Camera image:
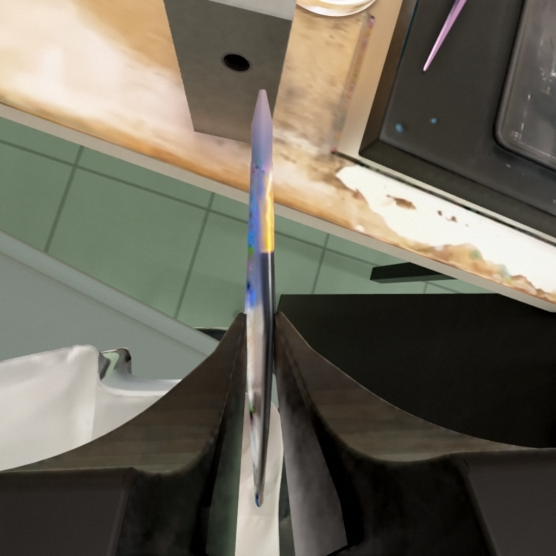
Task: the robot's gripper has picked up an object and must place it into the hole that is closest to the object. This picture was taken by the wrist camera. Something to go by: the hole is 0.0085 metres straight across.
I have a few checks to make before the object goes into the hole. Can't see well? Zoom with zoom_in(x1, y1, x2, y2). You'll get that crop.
zoom_in(180, 40, 390, 250)
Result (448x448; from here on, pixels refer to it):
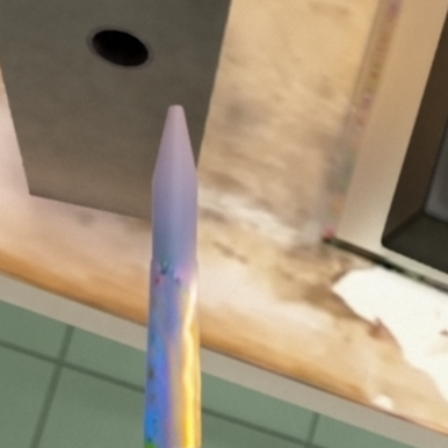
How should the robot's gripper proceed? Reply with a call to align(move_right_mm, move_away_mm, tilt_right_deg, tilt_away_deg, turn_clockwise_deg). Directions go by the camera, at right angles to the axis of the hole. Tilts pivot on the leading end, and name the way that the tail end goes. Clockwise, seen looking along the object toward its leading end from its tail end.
align(-9.4, 3.7, -11, -13, 0)
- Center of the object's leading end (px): (175, 107)
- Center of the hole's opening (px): (120, 48)
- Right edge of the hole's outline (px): (149, 56)
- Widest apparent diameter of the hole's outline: 60 px
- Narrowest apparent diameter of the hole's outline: 34 px
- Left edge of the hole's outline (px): (91, 40)
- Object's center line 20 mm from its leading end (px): (174, 250)
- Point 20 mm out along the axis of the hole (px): (95, 177)
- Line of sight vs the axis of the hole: 59°
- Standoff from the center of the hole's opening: 9 mm
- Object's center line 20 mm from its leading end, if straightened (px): (151, 239)
